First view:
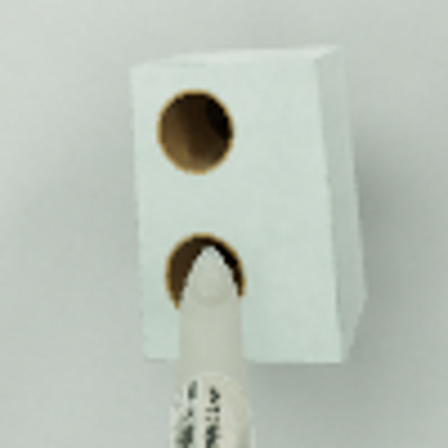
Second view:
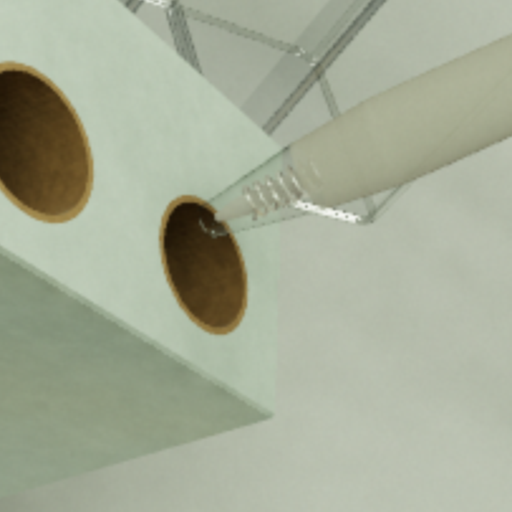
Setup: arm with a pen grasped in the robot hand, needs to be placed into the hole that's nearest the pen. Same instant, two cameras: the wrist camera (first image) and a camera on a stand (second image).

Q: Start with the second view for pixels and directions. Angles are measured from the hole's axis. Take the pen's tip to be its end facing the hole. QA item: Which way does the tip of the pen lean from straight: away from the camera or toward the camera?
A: The tip leans 14° toward the camera.

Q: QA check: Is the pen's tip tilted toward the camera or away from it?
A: The tip is tilted 14° toward the camera.

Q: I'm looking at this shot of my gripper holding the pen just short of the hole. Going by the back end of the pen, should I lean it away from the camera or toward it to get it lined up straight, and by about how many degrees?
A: Toward the camera, 14°

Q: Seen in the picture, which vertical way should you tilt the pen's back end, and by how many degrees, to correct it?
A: Down, 5°

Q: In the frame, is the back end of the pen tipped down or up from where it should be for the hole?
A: up

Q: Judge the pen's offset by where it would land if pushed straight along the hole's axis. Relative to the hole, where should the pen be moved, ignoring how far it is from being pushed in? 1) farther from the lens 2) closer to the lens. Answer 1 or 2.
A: 1

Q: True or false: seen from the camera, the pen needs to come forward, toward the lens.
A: False

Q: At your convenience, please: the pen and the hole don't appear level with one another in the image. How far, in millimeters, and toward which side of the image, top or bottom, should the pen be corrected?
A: Toward the bottom, 4.2 mm

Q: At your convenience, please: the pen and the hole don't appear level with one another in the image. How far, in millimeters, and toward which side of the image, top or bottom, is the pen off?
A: Toward the top, 4.2 mm
